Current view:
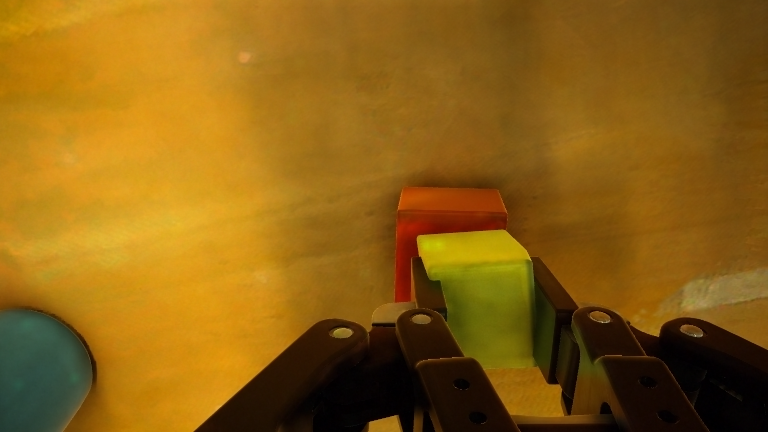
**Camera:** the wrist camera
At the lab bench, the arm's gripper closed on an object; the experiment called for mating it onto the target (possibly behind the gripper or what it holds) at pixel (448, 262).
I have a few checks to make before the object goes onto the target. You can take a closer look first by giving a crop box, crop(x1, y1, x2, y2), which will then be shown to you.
crop(330, 130, 560, 360)
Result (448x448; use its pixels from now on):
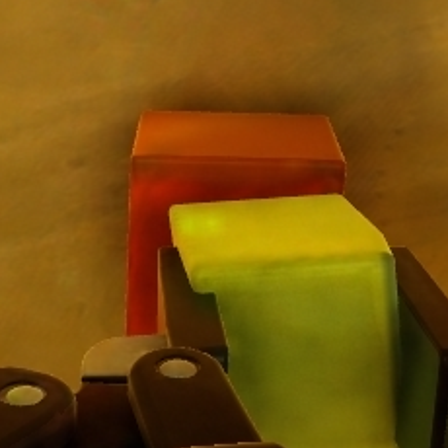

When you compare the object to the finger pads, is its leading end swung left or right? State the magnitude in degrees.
right, 6°

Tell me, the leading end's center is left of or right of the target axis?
right

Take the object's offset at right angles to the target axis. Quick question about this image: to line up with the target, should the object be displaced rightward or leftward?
It should be displaced leftward.

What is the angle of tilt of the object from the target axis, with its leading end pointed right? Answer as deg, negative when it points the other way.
0

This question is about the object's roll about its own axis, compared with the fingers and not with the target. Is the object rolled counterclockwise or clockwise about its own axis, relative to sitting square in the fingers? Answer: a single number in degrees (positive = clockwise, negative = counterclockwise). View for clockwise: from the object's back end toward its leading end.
-9

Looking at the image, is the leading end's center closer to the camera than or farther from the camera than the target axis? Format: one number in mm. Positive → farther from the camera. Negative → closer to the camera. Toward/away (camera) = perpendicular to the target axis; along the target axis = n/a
4

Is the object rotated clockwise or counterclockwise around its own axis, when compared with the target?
counterclockwise

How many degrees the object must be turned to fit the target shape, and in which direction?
9° clockwise

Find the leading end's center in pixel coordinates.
(264, 285)

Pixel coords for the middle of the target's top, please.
(231, 258)

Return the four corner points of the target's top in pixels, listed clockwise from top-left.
(126, 155), (348, 161), (331, 356), (124, 347)

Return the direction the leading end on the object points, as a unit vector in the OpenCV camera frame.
[0.08, -0.31, 0.95]

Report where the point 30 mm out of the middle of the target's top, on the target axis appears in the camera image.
(240, 343)

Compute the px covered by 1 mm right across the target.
5.7

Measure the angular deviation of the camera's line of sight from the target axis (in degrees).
25°

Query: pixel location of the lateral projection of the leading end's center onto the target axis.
(232, 266)

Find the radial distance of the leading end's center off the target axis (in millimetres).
7 mm
